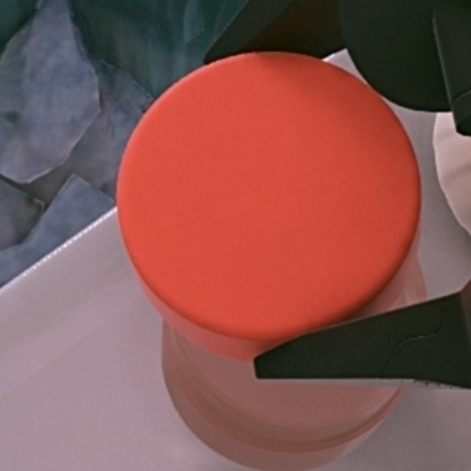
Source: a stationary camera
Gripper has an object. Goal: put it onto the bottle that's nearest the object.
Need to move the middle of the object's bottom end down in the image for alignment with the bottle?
yes
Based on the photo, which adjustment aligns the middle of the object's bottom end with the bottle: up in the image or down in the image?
down
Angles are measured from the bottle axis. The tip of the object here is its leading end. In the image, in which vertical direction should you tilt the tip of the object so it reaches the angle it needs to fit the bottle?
Up
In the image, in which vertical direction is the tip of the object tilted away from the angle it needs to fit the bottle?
Down
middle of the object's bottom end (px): (272,220)
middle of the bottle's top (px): (301,301)
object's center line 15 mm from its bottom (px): (268,195)
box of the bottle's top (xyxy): [174, 179, 427, 427]
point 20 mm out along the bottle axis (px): (310,277)
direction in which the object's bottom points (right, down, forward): [0.10, 0.31, 0.94]
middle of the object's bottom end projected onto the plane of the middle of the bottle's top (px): (270,229)
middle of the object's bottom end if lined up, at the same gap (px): (304,294)
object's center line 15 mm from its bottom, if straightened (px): (278,199)
